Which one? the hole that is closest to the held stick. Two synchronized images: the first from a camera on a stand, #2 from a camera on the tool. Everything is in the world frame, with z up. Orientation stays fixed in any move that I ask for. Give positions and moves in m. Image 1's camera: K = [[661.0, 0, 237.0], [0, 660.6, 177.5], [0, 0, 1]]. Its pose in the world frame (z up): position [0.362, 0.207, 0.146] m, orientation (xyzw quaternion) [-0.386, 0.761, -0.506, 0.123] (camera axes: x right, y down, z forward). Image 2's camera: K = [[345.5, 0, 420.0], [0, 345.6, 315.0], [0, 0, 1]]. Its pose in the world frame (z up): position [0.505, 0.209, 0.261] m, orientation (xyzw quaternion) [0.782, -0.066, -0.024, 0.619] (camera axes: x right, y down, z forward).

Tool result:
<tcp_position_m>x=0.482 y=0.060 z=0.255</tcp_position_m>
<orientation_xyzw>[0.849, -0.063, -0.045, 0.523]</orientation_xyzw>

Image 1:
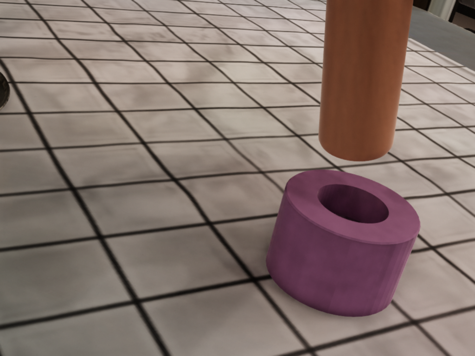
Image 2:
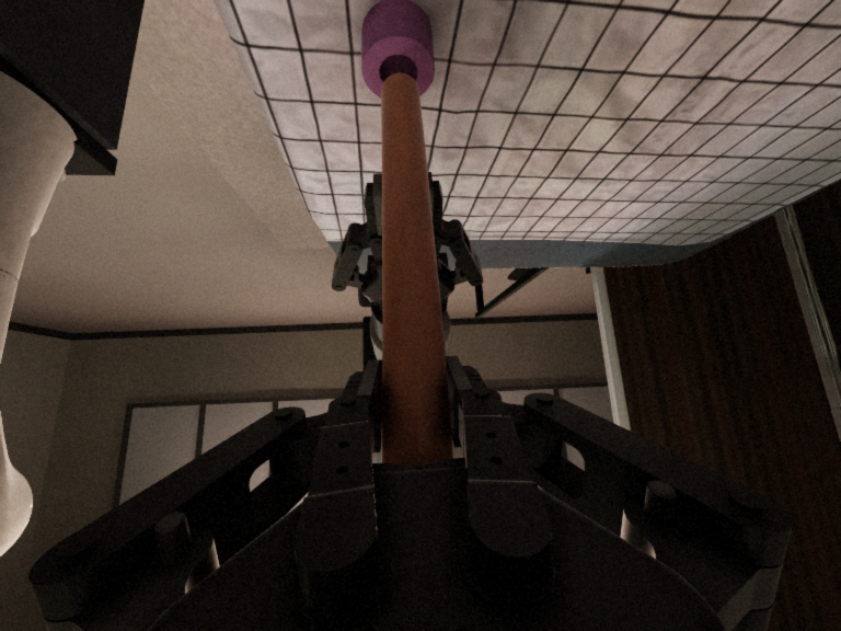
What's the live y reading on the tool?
0.060
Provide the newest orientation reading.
[0.849, -0.063, -0.045, 0.523]
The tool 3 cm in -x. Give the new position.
x=0.452 y=0.060 z=0.255
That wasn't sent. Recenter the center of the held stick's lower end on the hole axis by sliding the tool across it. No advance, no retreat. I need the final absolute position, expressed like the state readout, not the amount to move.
x=0.480 y=0.052 z=0.255
